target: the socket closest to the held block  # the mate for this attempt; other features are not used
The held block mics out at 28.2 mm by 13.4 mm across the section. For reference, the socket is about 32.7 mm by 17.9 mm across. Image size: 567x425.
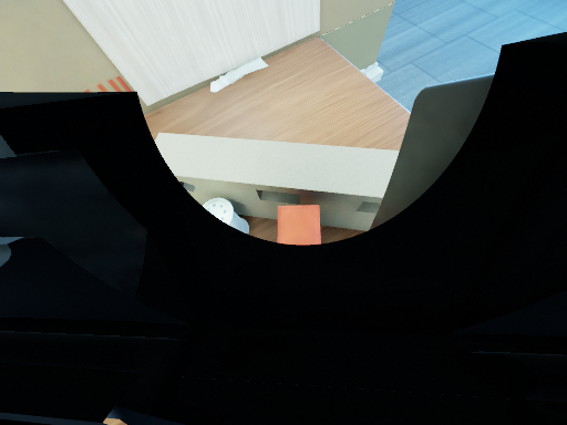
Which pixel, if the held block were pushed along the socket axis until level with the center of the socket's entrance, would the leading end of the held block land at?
x=299, y=196
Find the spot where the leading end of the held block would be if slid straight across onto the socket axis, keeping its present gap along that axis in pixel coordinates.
x=276, y=207
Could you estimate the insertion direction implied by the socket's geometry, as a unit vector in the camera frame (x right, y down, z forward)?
[0.16, -0.93, 0.35]
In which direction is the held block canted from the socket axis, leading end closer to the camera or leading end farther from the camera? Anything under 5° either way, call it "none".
closer
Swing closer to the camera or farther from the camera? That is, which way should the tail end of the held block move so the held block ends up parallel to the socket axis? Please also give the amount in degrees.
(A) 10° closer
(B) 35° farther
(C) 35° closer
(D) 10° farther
A
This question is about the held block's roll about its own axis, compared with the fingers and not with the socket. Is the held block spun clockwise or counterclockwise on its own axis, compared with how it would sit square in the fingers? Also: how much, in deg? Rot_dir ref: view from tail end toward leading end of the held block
2° clockwise
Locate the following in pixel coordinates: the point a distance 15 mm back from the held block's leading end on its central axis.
x=298, y=228
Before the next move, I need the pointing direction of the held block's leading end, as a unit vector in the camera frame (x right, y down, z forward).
[-0.01, -0.99, 0.17]
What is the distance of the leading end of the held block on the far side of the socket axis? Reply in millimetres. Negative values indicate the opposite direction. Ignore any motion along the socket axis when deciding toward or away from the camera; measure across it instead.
-8.0
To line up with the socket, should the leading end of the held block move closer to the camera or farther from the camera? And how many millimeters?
8.0 mm farther
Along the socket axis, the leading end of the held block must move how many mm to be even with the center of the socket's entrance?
8.7 mm
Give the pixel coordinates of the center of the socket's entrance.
x=278, y=197
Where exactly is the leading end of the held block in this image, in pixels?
x=298, y=207
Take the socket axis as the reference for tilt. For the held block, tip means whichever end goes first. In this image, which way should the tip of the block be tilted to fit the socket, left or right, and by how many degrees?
Right, 10 degrees
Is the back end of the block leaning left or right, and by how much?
Right, 10°
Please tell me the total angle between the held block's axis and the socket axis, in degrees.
14
